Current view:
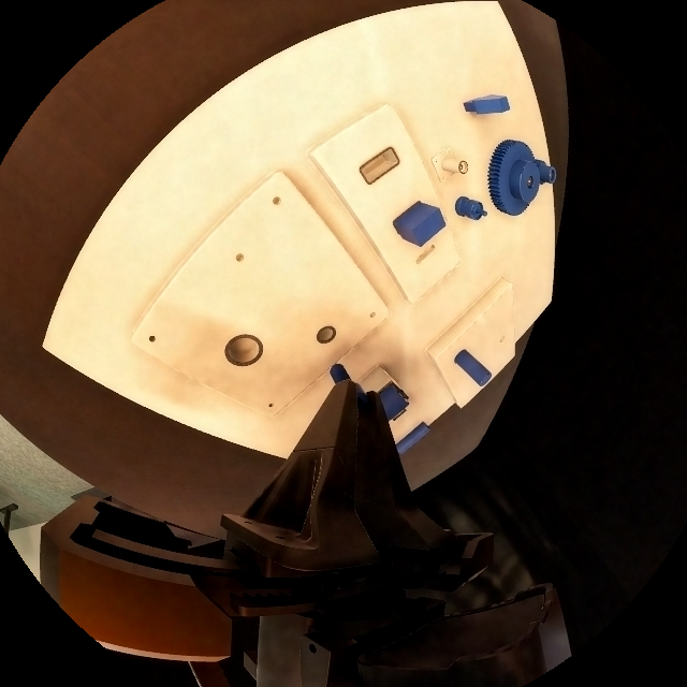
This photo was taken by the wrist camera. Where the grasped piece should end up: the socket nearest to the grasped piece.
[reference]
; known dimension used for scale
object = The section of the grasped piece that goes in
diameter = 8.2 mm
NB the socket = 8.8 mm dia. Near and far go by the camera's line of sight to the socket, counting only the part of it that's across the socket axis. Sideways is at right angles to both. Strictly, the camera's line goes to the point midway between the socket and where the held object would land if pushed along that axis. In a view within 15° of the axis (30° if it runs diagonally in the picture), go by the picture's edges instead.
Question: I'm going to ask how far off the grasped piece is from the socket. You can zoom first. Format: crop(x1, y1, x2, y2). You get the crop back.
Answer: crop(260, 320, 370, 430)
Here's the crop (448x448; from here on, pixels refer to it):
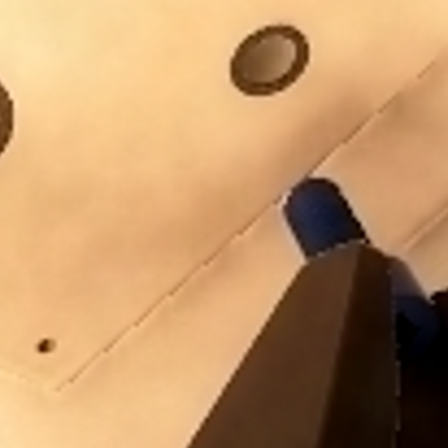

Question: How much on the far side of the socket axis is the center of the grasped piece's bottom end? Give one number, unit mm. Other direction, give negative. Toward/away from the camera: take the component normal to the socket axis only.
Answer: 1.9

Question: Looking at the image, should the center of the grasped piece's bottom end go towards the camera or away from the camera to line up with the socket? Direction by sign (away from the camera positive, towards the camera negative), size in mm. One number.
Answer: -1.9

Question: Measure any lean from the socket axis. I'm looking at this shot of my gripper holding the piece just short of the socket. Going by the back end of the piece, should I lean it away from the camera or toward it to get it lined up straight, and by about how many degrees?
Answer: Away from the camera, 9.8°

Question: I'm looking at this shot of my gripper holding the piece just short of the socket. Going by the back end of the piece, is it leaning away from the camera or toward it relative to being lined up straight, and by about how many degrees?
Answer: Toward the camera, 9.8°
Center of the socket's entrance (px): (270, 61)
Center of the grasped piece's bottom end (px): (312, 202)
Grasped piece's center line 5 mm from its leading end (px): (323, 224)
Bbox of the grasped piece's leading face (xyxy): [281, 176, 342, 228]
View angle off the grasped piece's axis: 39.0°
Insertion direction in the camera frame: [-0.41, -0.57, 0.71]
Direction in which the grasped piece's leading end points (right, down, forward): [-0.32, -0.48, 0.82]
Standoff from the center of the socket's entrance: 25.9 mm
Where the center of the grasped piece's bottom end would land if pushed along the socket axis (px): (242, 90)
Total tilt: 10.0°
